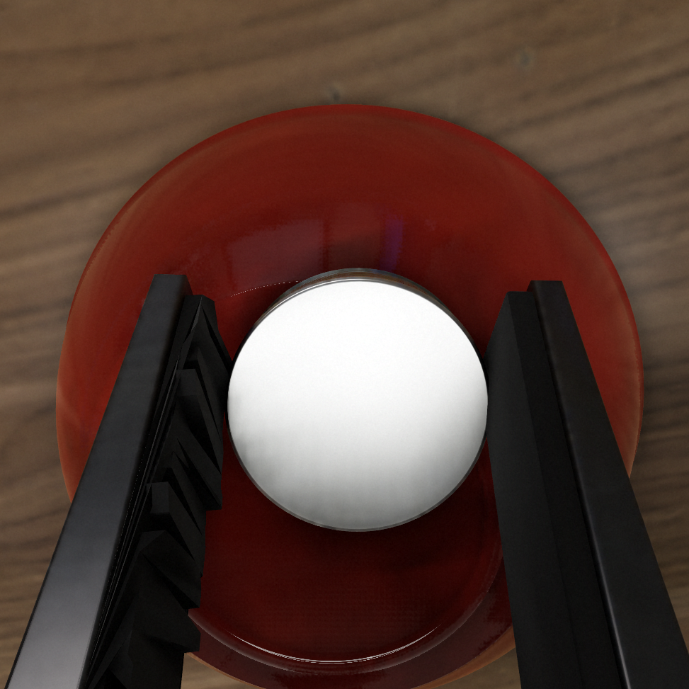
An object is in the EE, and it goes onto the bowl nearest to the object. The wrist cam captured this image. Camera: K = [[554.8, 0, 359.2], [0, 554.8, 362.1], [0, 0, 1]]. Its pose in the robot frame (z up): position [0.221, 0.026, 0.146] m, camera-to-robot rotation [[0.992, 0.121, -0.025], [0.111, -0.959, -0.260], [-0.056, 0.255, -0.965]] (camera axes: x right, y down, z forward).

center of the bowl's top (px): [321, 519]
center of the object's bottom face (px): [357, 387]
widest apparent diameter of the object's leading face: 236 px
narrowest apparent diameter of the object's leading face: 227 px
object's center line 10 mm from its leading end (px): [358, 406]
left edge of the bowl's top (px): [160, 484]
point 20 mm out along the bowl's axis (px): [305, 591]
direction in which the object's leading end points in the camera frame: [-0.01, -0.23, 0.97]
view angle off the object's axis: 15.7°
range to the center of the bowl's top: 10.5 cm
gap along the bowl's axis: 4.3 mm
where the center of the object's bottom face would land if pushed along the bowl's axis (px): [359, 379]

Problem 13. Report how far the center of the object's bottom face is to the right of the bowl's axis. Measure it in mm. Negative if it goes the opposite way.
1.2

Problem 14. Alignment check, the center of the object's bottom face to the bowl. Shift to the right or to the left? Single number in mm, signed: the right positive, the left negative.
-1.2

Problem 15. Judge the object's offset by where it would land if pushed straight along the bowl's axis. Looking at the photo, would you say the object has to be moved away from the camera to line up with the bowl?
Yes

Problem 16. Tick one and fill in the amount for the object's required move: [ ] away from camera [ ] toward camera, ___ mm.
Away from camera, 27.6 mm

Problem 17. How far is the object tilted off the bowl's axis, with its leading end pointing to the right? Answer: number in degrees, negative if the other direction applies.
-3.2

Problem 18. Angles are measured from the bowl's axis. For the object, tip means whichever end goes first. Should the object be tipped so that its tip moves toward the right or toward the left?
Its tip should move toward the right.

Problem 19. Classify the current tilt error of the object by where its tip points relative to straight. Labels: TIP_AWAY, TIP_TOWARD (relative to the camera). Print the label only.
TIP_AWAY

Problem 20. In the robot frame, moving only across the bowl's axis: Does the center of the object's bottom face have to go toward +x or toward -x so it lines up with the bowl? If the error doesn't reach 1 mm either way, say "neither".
-x

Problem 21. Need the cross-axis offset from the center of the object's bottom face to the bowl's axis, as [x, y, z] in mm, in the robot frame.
[-3.9, -27.4, 0.0]

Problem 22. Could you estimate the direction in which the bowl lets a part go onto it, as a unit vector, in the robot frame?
[0.00, 0.00, -1.00]

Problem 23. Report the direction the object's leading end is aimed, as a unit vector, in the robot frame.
[-0.06, -0.04, -1.00]
